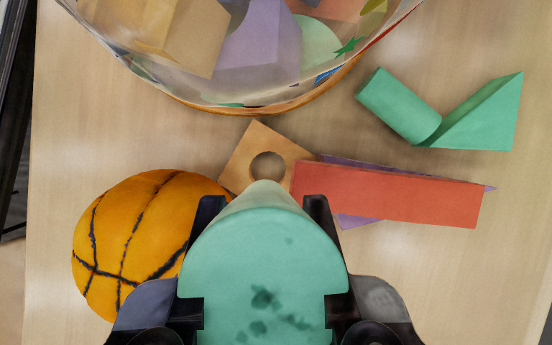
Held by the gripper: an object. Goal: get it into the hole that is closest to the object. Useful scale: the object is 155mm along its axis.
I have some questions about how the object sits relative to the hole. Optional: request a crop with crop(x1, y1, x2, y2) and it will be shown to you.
crop(140, 120, 360, 340)
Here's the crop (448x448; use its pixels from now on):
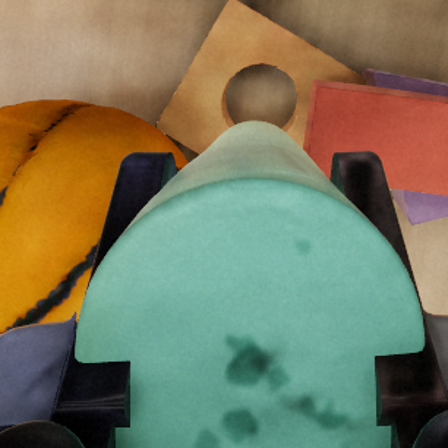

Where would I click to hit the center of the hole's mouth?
(260, 104)

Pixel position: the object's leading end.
(254, 167)

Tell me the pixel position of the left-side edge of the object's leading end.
(207, 168)

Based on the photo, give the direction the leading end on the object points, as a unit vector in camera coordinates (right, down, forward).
[-0.04, -0.01, 1.00]

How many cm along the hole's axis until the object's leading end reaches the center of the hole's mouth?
Hard to tell when looking along the axis: roughly 3.5 to 6.2 cm. A side view would settle it.

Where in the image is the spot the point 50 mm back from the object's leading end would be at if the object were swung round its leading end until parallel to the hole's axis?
(247, 207)

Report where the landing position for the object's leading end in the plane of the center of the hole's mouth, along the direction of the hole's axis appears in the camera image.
(259, 142)

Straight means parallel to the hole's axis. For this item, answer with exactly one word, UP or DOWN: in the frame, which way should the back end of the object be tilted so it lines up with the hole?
DOWN

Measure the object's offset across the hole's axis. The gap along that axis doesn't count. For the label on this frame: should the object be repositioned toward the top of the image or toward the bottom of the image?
Top

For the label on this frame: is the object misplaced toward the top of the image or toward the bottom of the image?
Bottom

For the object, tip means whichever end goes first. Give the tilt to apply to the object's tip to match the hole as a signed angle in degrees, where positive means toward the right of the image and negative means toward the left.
+2°

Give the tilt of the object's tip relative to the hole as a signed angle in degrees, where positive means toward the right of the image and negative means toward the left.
-2°

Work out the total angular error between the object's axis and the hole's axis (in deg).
7°
